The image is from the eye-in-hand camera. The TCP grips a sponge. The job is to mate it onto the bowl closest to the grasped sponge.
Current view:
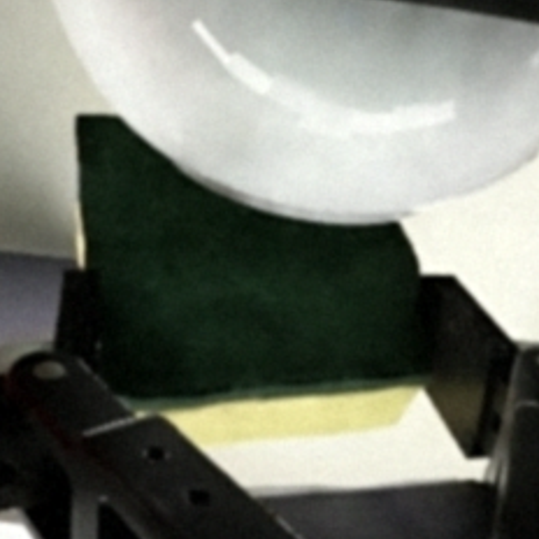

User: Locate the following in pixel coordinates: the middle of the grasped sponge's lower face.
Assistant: (250,227)

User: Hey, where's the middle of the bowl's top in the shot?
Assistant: (303,142)

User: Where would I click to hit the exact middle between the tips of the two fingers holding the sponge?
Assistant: (256,303)

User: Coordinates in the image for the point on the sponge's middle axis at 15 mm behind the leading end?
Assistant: (239,271)

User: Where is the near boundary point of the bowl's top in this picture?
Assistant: (292,217)

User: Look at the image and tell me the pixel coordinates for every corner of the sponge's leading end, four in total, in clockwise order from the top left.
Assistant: (73,109), (357,108), (459,371), (92,397)

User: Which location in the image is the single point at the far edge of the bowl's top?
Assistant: (310,88)

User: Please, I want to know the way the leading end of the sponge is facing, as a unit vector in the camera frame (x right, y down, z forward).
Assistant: [0.04, -0.70, -0.71]

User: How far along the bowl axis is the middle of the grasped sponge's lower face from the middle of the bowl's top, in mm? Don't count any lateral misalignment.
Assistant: 19 mm

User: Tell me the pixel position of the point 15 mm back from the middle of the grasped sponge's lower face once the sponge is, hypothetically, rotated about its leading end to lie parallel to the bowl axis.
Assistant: (239,284)

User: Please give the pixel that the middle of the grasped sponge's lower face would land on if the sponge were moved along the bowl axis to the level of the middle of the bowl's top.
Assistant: (265,149)

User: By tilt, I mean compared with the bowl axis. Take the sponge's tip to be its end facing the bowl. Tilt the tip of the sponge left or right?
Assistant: Left

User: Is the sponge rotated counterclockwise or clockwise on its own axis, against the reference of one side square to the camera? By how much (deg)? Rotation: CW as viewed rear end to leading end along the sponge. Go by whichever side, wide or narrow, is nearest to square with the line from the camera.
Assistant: 21° clockwise

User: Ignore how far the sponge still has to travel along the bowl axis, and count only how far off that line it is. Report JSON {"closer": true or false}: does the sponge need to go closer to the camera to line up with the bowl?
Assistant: {"closer": false}

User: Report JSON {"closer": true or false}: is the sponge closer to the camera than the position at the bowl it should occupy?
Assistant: {"closer": true}

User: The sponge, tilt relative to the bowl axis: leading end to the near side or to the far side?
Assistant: Near side

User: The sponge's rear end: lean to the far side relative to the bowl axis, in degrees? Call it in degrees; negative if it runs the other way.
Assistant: +16

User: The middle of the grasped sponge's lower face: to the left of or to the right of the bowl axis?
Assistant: Left

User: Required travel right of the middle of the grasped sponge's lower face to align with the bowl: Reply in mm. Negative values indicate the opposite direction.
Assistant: +8
